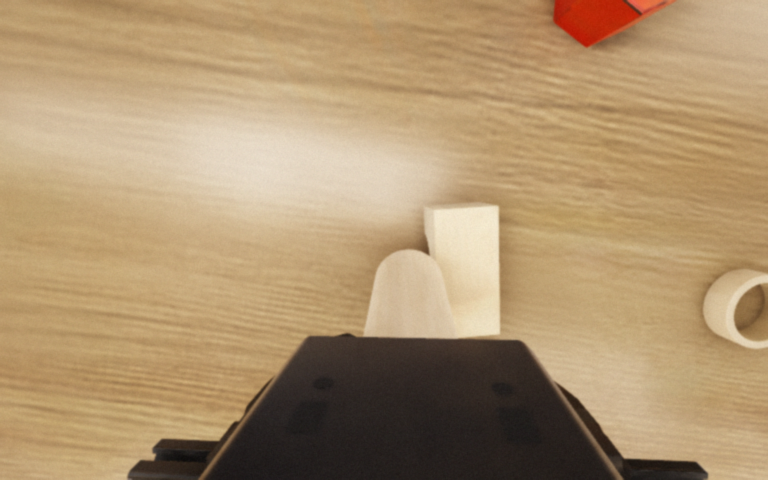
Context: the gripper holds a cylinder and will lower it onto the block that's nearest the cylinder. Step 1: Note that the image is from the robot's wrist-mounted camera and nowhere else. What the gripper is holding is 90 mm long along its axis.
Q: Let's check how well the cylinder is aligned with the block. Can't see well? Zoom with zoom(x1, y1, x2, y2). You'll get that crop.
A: zoom(250, 100, 590, 440)
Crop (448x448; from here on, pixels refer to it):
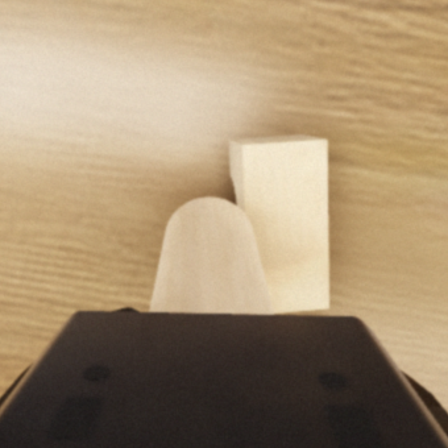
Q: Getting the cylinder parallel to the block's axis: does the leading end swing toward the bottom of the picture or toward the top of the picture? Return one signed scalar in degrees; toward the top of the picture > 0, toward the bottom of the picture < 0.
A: -7.1
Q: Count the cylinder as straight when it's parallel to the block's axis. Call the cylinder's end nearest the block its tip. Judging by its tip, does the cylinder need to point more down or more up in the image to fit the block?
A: down
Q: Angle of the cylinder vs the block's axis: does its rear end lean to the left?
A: yes
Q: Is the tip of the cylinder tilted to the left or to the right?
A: The tip is tilted to the right.
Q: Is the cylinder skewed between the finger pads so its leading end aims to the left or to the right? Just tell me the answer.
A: left
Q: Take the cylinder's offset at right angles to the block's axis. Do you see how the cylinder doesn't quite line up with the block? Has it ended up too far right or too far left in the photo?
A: It's ended up too far left.
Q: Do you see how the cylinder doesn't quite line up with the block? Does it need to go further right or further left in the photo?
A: It needs to go further right.
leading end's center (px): (209, 238)
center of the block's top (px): (287, 229)
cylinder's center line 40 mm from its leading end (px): (210, 294)
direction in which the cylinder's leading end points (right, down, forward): [0.05, -0.28, 0.96]
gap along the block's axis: 0.55 cm
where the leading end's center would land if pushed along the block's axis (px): (207, 234)
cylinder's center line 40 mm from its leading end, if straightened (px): (227, 277)
